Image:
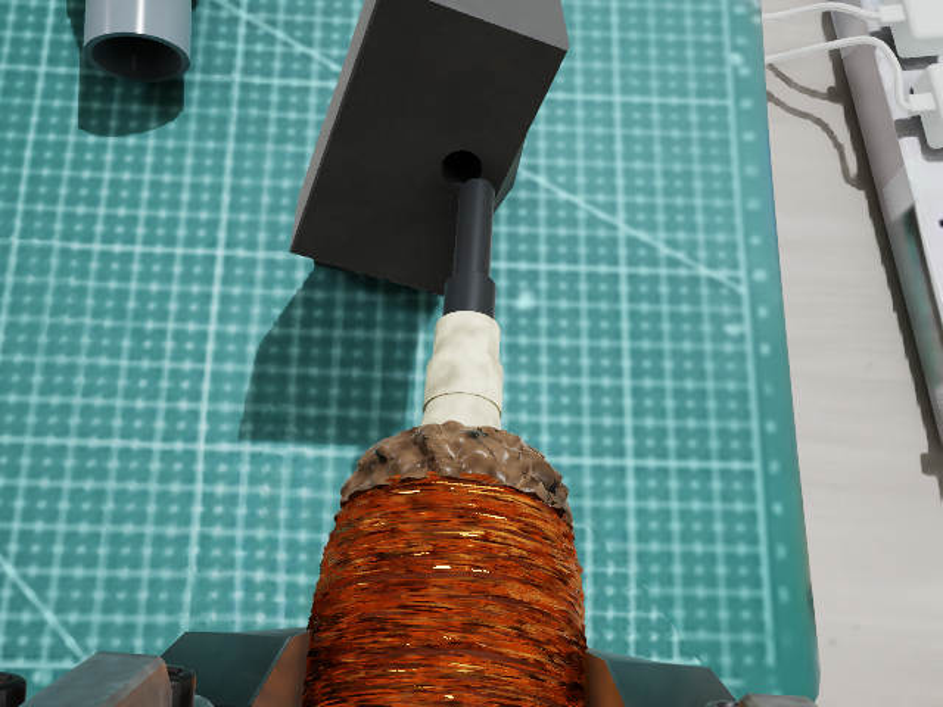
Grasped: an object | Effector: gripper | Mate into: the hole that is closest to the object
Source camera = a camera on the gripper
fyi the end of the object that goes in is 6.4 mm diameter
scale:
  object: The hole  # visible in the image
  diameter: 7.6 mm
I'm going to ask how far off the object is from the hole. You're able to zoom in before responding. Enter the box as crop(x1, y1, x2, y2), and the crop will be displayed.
crop(360, 120, 540, 300)
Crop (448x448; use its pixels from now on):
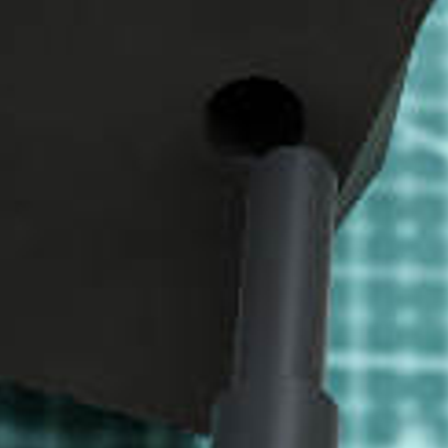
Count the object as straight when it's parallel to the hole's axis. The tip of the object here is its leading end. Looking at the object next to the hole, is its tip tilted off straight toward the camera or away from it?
Its tip is tilted off toward the camera.
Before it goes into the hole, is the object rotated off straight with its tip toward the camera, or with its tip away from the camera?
It's rotated with its tip toward the camera.
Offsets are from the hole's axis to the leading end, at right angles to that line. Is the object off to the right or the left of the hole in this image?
The right
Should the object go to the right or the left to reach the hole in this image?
The left
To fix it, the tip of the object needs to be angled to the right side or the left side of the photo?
It needs to be angled to the left side.
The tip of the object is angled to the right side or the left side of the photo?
It is angled to the right side.
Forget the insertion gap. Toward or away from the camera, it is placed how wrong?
Too far away from the camera
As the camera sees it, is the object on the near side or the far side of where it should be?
the far side
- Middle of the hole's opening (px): (254, 121)
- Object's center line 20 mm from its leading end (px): (279, 381)
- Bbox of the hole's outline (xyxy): [203, 77, 305, 164]
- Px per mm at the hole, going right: 13.6
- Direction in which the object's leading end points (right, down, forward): [0.05, -0.83, 0.56]
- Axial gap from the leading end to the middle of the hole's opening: 2.4 mm
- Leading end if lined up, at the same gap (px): (254, 139)
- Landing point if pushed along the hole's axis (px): (292, 151)
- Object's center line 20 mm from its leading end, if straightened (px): (301, 336)
